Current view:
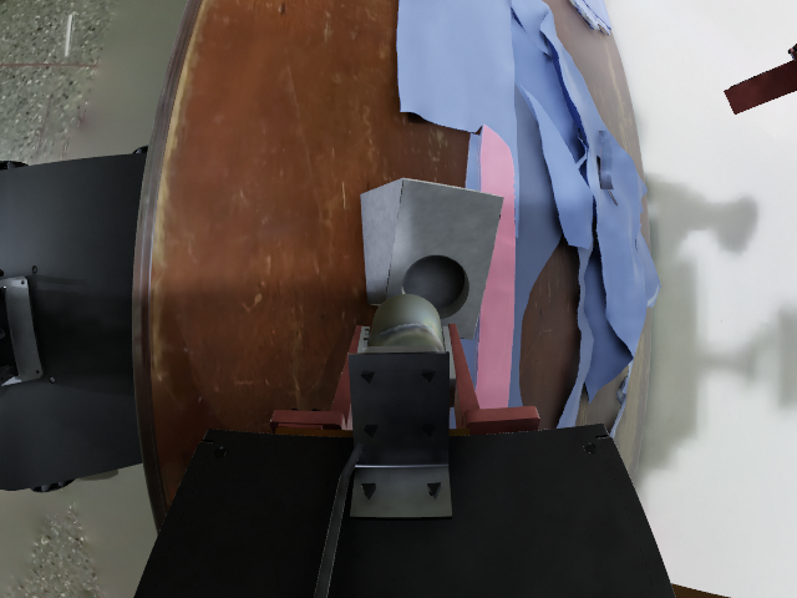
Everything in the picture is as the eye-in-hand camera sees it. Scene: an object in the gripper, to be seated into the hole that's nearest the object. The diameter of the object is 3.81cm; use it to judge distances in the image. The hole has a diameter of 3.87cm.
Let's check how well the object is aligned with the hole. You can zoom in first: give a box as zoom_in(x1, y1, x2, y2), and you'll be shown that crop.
zoom_in(280, 220, 510, 450)
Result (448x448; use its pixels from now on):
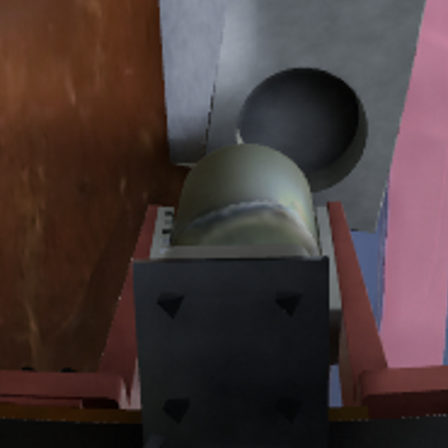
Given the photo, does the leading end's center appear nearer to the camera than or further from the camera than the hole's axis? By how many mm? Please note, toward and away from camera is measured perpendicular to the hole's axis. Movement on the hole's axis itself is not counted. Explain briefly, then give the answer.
Leading end at (245, 202), hole at (302, 132)
Gap along the axis ≈ 7.5 mm
Pushed straight in, it lands at (245, 193)
Its miss has a component of 52.9 px further from the camera
Scale that way ≈ 3.19 px/mm
Offset = 52.9 / 3.19 = 16.6 mm
Answer: 16.6 mm further
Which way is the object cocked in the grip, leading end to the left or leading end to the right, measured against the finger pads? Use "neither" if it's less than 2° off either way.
neither
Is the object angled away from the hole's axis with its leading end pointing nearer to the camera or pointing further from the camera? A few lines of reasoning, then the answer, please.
Leading end at (245, 202)
20 mm back along its center line: (245, 235)
If it were straight, that would be at (246, 231)
The difference has a component of 4.0 px further from the camera
At about 3.4 px/mm, that's 4.0 / 3.4 = 1.2 mm
Its back end leans asin(1.2 / 20) = 3° that way, so its leading end points nearer to the camera
Answer: nearer
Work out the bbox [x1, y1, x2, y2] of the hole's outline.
[236, 67, 367, 194]
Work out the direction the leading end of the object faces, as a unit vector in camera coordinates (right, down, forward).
[0.02, -0.38, 0.92]
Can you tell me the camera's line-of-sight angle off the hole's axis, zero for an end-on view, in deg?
18
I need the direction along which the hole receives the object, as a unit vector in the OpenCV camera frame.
[0.01, -0.32, 0.95]
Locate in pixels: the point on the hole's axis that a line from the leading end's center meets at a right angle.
(304, 140)
